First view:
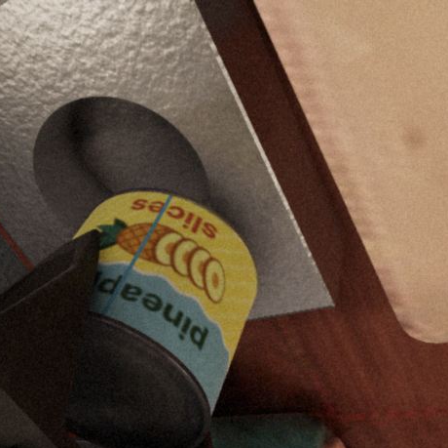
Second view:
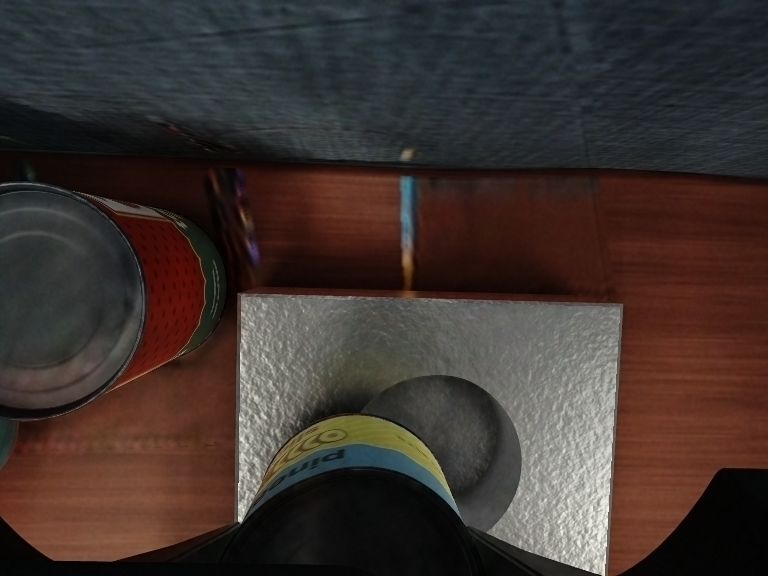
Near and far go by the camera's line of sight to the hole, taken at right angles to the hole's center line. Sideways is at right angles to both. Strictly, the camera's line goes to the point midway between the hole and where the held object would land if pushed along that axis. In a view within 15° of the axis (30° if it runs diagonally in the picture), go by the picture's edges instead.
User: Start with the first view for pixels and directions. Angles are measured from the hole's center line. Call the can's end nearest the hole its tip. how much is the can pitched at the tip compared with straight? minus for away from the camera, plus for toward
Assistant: +3.2°

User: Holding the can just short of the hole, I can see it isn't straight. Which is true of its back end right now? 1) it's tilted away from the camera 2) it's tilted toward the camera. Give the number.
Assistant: 1

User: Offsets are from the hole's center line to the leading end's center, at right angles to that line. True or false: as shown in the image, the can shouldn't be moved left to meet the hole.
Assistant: False

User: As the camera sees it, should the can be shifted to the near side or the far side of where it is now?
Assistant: the near side
